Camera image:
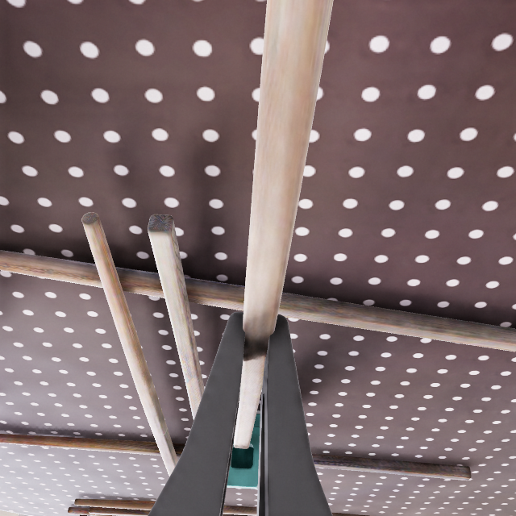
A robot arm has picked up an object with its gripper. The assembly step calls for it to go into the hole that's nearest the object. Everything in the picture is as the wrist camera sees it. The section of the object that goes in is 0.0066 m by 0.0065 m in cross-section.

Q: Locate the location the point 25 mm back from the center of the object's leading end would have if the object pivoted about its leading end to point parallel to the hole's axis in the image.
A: (239, 434)
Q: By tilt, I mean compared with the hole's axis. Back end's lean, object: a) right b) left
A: a
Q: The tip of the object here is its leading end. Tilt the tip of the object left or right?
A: Right
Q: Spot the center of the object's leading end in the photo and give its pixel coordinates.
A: (241, 440)
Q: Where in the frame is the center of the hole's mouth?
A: (241, 455)
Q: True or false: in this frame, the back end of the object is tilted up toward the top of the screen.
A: True
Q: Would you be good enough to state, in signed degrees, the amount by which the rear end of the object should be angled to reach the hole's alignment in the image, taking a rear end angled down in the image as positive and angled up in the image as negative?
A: +4.8°
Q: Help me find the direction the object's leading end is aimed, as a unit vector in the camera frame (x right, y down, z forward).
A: [-0.05, 0.46, 0.88]
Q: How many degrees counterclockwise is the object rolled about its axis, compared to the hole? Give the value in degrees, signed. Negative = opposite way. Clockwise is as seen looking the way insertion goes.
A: -1.8
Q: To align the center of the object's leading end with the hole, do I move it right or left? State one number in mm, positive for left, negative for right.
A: 0.2
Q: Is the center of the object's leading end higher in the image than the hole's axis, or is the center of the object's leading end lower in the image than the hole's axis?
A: higher
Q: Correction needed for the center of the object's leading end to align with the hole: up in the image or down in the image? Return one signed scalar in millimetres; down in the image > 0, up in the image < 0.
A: 5.7
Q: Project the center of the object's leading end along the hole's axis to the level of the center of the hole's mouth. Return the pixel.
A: (241, 441)
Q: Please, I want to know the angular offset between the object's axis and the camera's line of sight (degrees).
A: 10.5
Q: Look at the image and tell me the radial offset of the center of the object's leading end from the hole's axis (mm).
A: 5.7
